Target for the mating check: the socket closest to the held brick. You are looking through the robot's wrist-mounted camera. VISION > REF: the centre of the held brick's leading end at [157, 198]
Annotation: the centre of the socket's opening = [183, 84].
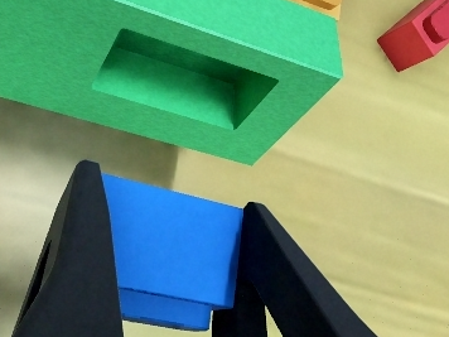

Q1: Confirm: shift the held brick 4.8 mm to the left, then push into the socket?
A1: No. That move goes the wrong way. Tilt the held brick's rear end 6 deg to the right and 15 deg nearer to the camera, pivoting on its leading end. Move the held brick 4.8 mm to the right. Then guide it straight in.

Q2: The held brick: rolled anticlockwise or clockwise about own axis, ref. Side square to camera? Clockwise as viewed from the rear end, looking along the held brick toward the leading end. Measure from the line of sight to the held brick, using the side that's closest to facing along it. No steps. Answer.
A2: Clockwise
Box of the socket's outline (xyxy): [89, 27, 280, 130]
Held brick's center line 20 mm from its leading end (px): [142, 300]
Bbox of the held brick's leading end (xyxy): [69, 170, 246, 222]
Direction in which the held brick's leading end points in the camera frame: [0.13, -0.96, 0.26]
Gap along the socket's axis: 29.2 mm
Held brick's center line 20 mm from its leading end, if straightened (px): [153, 294]
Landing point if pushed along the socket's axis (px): [161, 82]
